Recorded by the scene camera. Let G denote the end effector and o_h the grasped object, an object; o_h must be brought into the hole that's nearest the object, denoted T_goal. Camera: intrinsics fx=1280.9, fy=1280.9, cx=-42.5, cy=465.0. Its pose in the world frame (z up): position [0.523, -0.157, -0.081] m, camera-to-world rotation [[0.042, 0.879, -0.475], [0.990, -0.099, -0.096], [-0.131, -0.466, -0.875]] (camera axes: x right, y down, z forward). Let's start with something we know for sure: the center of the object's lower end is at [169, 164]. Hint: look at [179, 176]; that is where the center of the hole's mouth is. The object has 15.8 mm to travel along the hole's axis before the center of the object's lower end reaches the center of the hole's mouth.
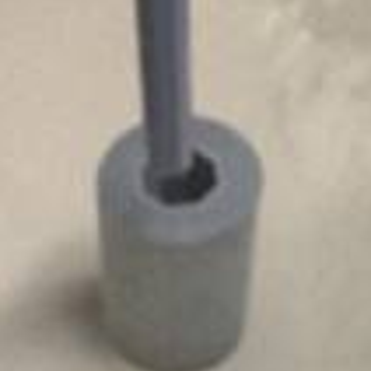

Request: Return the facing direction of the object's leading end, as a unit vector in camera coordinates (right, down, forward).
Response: [0.17, 0.51, 0.84]
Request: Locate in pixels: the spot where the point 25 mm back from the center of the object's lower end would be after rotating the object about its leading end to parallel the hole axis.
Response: [171, 35]
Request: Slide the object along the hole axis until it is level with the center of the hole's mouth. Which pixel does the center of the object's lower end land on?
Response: [167, 231]
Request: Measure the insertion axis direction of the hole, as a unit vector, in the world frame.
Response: [0.00, 0.00, -1.00]
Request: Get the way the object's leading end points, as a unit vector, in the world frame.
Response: [0.05, 0.04, -1.00]
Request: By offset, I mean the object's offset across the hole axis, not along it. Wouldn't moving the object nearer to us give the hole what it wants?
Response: No
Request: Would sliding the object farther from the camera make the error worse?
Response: No
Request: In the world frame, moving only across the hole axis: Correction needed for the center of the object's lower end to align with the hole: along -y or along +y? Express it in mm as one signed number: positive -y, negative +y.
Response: -3
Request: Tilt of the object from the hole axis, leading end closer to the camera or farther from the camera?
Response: Closer
